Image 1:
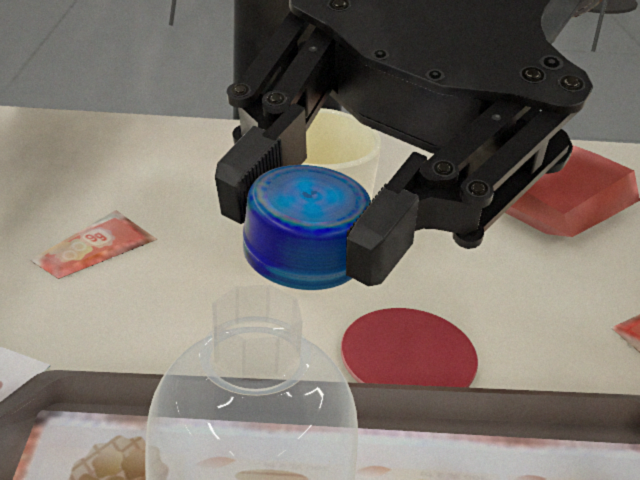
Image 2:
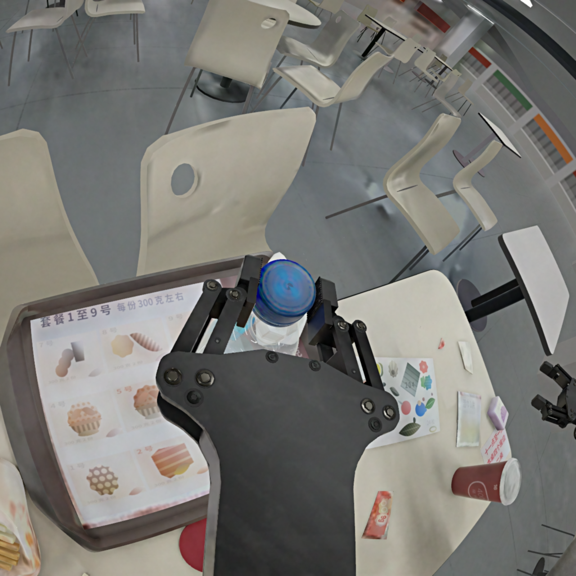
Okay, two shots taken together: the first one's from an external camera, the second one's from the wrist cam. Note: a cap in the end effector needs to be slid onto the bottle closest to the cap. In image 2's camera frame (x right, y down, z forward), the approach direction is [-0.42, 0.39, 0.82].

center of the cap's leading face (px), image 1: (303, 251)
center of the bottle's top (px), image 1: (256, 312)
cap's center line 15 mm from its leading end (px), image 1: (310, 202)
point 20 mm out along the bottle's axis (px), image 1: (258, 253)
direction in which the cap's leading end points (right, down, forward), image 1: [-0.12, 0.79, 0.60]
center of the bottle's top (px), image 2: (280, 317)
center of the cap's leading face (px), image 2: (276, 299)
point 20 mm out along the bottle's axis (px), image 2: (294, 306)
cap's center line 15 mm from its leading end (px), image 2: (287, 287)
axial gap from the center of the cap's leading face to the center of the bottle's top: 25.3 mm
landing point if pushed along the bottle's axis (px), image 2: (260, 314)
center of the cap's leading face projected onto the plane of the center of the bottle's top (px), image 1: (298, 326)
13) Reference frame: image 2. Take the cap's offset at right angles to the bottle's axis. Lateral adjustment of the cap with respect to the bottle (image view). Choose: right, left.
Right
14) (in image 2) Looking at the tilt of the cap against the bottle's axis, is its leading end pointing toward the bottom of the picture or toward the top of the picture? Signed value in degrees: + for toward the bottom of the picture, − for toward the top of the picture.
1
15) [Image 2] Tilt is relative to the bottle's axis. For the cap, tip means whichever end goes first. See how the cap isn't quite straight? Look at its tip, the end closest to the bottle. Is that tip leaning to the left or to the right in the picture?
Right
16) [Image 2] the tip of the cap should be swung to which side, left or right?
left
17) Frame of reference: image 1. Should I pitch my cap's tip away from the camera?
No.
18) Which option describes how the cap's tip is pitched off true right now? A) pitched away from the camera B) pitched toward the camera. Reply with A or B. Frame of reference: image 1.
A
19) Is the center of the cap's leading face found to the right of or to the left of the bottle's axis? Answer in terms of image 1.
right
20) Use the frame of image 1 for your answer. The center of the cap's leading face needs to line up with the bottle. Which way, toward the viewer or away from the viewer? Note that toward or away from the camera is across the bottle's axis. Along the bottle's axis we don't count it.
away
